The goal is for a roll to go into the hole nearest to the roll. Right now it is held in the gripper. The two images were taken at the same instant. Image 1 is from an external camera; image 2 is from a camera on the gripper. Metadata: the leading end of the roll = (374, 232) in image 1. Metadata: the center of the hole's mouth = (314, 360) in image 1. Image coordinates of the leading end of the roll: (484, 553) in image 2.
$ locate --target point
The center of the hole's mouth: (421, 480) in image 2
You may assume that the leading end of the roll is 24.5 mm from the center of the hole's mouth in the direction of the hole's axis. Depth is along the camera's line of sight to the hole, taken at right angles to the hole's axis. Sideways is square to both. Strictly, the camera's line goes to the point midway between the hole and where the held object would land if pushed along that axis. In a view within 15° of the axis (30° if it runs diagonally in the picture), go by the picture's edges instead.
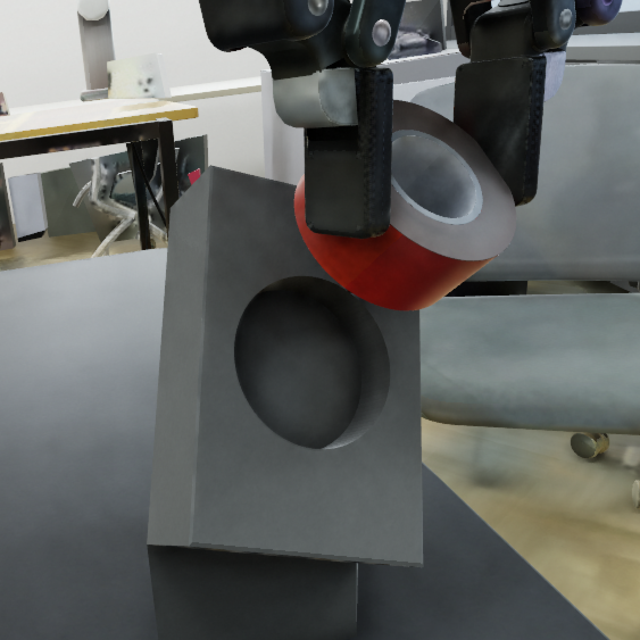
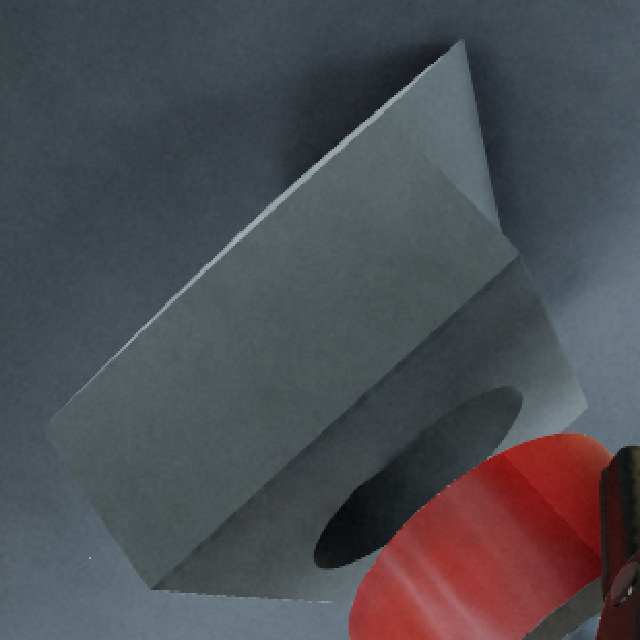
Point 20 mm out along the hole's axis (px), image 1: (354, 345)
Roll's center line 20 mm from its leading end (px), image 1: (421, 186)
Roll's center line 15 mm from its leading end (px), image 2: (541, 620)
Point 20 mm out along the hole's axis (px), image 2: (487, 557)
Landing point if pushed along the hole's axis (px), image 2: (388, 443)
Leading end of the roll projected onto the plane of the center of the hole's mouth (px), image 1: (325, 260)
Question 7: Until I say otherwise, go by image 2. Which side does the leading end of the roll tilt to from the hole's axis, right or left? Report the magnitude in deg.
Right, 1°
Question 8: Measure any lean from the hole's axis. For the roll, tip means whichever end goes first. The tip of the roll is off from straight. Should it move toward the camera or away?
toward
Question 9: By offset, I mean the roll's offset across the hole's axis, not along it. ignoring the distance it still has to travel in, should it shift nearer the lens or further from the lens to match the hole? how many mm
further from the lens, 33 mm
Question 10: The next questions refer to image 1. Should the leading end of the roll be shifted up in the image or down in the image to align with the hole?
Down
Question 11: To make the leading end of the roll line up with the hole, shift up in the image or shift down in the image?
Down
